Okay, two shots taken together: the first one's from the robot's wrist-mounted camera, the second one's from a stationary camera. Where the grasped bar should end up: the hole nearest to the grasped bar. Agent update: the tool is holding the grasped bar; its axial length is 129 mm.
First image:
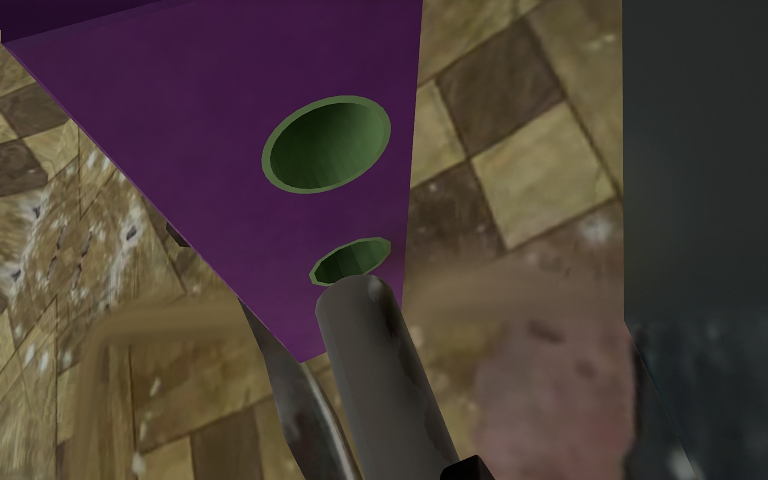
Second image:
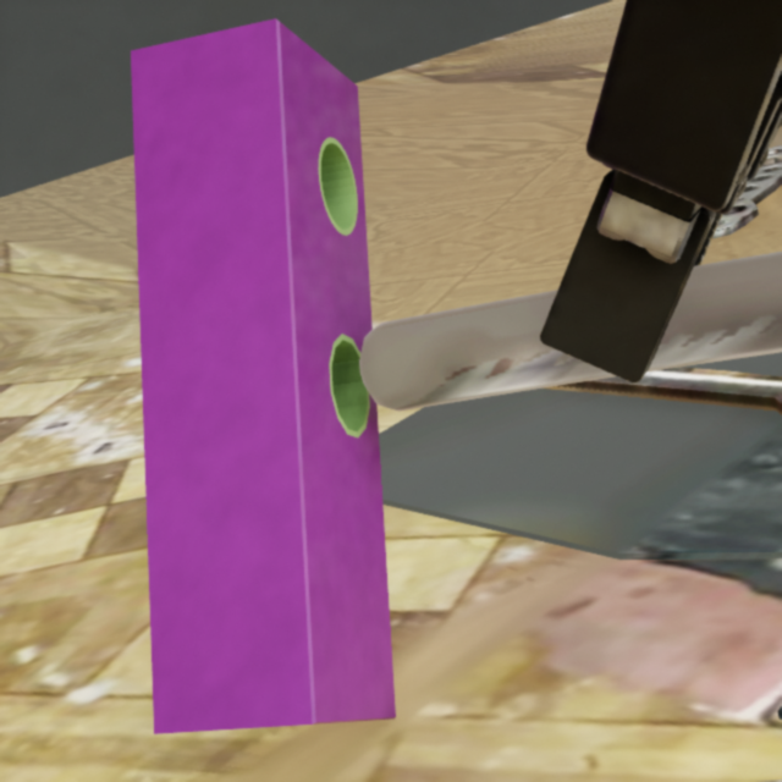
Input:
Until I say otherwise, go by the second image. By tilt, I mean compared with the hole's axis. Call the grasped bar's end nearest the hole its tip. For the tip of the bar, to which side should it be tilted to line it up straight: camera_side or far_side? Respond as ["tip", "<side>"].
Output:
["tip", "camera_side"]
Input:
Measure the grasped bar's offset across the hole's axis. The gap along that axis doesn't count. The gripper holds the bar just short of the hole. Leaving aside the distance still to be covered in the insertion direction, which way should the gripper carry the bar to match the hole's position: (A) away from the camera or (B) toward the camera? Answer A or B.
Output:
A
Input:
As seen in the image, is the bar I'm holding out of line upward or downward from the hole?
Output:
upward
